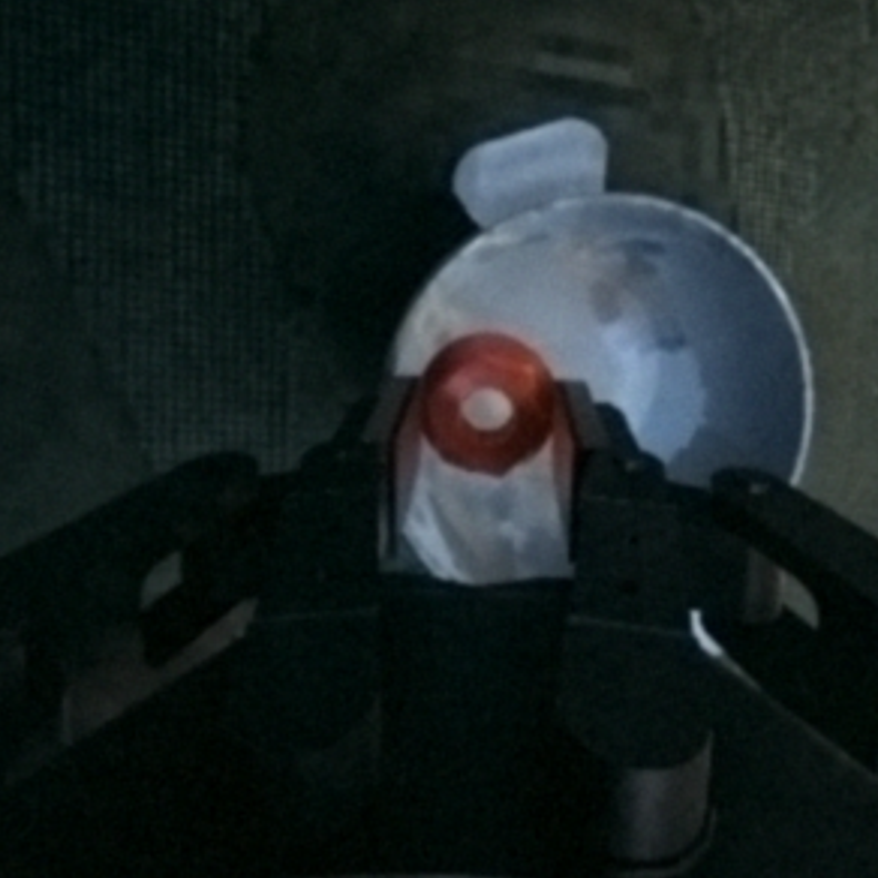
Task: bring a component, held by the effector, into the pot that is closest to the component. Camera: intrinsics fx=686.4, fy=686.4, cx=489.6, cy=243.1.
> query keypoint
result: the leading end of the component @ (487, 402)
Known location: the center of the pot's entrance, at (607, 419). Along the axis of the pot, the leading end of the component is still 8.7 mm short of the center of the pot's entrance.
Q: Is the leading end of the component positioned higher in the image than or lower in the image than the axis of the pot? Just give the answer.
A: Higher
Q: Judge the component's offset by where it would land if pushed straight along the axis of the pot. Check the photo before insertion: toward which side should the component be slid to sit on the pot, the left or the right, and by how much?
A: The right, 32.5 mm
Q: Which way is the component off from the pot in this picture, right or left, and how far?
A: Left, 32.5 mm
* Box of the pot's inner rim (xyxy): [386, 201, 806, 630]
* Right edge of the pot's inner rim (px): (806, 408)
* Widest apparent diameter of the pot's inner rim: 438 px
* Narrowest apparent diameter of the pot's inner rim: 407 px
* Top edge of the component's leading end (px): (487, 331)
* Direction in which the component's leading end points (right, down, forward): [0.01, -0.03, 1.00]
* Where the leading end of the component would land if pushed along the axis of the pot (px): (481, 392)
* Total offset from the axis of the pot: 33.6 mm
